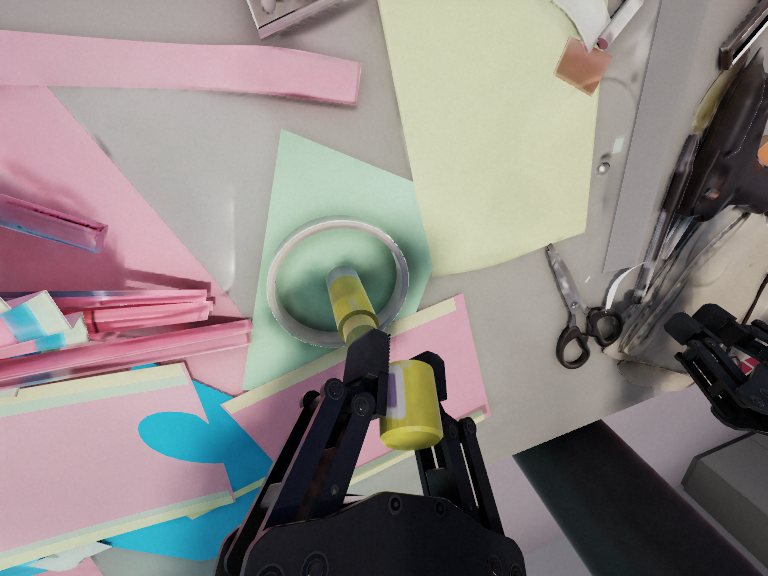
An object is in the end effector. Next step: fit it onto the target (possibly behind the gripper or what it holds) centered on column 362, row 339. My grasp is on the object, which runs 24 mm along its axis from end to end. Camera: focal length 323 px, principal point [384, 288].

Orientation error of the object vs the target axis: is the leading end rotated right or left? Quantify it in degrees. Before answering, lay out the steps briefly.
Leading end at [405, 374]
20 mm back along its center line: [410, 428]
If it were straight, that would be at [425, 416]
The difference has a component of 17.9 px left
At about 3.07 px/mm, that's 17.9 / 3.07 = 5.8 mm
Its tail end leans asin(5.8 / 20) = 17° that way, so its leading end points right
=> 17 degrees right

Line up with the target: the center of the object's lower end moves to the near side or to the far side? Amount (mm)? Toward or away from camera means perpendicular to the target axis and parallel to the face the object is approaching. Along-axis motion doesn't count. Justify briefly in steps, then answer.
Leading end at [405, 374], target at [362, 339]
Gap along the axis ≈ 35.0 mm
Pushed straight on, it lands at [381, 323]
Its miss has a component of 7.7 px to the near side
Scale that way ≈ 1.71 px/mm
Offset = 7.7 / 1.71 = 4.5 mm
=> 4.5 mm to the far side

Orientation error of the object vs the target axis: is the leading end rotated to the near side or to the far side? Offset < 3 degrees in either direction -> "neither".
Near side

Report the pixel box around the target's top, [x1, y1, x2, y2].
[345, 324, 379, 353]

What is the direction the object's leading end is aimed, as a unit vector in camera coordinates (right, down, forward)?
[-0.04, -0.73, 0.68]

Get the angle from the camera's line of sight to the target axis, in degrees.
38

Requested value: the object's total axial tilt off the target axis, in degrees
23
